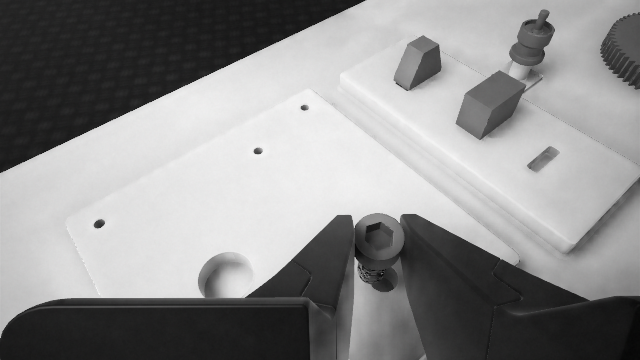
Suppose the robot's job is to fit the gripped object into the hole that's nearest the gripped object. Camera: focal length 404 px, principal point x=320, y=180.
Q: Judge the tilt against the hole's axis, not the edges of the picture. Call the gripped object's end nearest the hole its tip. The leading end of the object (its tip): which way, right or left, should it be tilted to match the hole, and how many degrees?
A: Right, 2°
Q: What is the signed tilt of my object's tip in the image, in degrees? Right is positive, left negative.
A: -2°
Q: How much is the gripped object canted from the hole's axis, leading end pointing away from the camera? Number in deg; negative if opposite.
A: 7
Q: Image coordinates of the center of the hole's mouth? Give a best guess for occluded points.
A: x=383, y=277
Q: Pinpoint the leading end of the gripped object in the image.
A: x=370, y=270
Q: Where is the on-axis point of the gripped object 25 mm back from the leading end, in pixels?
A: x=378, y=240
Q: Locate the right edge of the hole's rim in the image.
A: x=397, y=281
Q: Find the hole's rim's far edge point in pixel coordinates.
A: x=385, y=264
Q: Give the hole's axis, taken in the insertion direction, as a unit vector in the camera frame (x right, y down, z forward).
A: [0.03, 0.61, 0.79]
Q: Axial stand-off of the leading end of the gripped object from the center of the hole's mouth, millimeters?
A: 2 mm
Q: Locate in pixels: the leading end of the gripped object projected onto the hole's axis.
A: x=384, y=275
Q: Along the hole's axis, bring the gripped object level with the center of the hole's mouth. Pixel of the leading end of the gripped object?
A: x=370, y=273
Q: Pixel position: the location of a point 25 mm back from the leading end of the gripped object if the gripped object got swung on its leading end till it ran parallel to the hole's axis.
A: x=377, y=228
